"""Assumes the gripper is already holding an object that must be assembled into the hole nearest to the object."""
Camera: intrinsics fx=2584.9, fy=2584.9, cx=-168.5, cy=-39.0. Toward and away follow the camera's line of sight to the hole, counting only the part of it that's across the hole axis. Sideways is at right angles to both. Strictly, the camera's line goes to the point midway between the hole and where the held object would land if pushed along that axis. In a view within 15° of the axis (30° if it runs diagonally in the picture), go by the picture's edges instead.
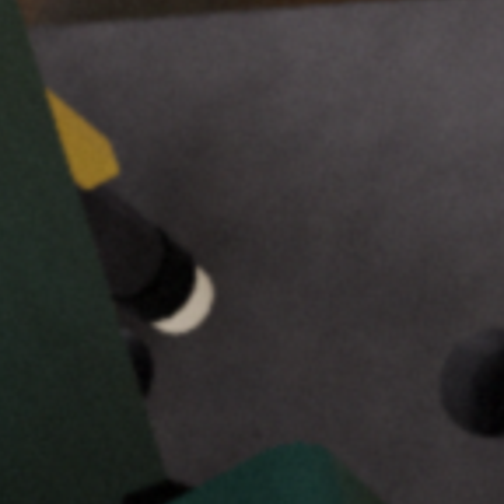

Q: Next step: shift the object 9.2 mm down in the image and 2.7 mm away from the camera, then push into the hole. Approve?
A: Yes. It's already straight, so go ahead.
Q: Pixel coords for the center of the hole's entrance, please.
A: (106, 377)
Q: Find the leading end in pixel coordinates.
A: (183, 302)
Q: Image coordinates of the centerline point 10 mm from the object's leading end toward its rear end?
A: (130, 260)
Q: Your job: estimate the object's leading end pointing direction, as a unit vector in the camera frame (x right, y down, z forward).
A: [0.55, 0.45, 0.71]
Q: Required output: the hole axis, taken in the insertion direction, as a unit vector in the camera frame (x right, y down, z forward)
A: [0.54, 0.43, 0.72]
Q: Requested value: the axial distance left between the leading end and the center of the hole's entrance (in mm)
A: 0.9
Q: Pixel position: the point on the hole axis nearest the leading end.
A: (101, 374)
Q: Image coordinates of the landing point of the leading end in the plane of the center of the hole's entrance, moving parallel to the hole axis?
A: (188, 305)
